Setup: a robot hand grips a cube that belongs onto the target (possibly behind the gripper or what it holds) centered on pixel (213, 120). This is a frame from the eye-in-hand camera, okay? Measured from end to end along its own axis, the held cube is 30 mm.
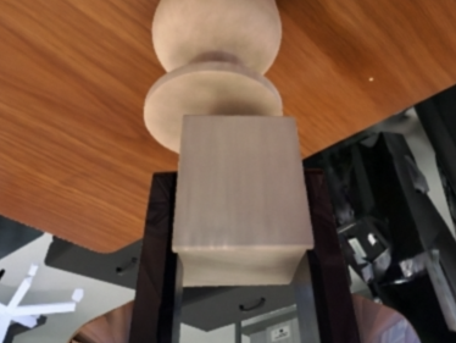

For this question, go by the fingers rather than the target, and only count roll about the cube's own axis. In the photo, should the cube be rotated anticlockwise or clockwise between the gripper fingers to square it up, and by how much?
It should be rotated 3° anticlockwise between the fingers.

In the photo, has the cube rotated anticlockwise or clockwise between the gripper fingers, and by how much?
It has rotated 3° clockwise between the fingers.

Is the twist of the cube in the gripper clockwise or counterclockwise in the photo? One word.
clockwise

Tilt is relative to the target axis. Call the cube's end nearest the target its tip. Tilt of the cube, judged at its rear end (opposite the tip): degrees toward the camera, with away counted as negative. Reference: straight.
-7°

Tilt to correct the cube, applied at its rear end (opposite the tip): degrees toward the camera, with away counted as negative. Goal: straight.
7°

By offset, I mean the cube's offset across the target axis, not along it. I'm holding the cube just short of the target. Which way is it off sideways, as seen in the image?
Right.

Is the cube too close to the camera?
Yes.

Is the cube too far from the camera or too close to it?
Too close to the camera, by 2.6 mm.

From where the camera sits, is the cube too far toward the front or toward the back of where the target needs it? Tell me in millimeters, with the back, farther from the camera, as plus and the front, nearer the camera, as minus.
-2.6 mm
